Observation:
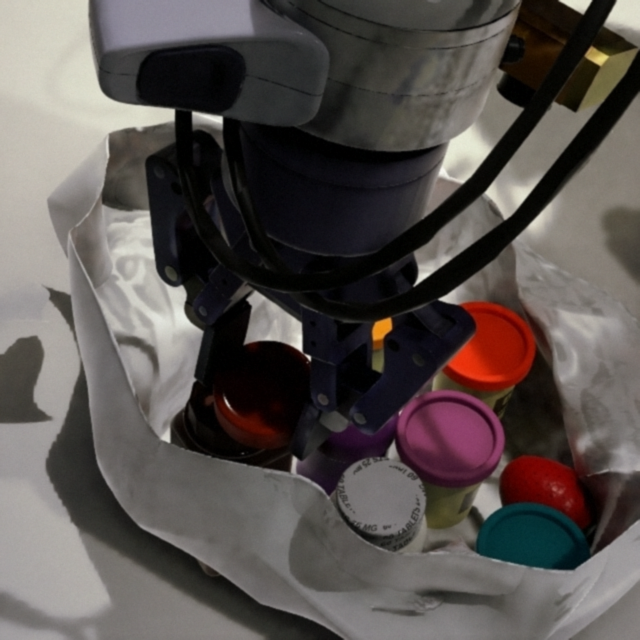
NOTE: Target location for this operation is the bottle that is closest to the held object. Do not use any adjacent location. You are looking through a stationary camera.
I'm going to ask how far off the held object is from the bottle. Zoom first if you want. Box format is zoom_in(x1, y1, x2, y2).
zoom_in(170, 250, 440, 520)
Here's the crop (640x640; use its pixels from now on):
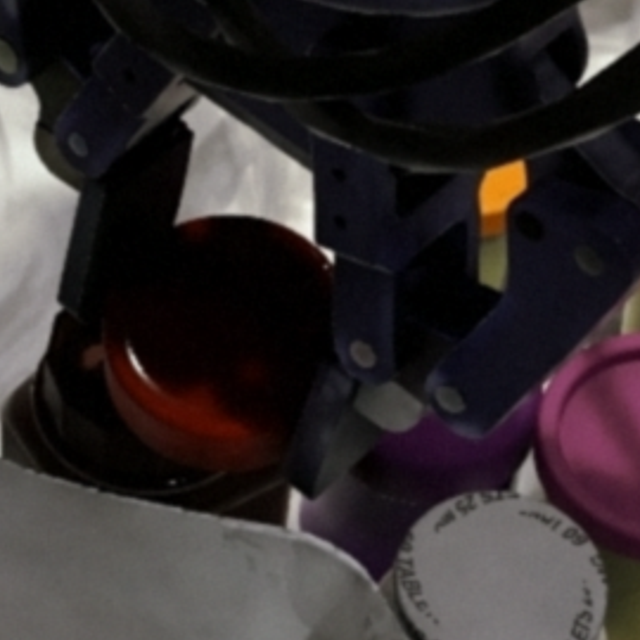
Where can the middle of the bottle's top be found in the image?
(151, 353)
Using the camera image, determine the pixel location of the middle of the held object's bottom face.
(229, 358)
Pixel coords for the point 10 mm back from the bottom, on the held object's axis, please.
(228, 332)
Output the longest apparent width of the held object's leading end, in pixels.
250 px
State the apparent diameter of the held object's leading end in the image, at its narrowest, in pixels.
222 px
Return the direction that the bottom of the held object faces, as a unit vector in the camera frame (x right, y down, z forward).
[-0.01, 0.50, 0.87]
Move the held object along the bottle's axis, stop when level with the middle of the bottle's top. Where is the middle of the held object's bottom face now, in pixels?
(227, 381)
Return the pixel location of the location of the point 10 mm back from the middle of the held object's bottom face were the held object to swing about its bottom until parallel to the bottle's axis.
(232, 324)
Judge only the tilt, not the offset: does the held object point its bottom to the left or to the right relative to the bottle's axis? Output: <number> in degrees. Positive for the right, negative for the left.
4
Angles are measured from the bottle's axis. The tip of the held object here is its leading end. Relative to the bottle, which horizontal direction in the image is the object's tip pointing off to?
Right
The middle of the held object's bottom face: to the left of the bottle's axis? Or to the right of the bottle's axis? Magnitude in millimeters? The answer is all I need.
Right, 13.8 mm
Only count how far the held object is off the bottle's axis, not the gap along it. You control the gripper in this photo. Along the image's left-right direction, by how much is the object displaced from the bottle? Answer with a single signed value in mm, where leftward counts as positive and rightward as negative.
-13.8 mm
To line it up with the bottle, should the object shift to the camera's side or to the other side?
the other side
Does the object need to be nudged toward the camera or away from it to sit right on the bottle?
Away from it
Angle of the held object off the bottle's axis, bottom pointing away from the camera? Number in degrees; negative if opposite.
10
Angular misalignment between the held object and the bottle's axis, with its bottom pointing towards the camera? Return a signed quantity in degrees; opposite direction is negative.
-10
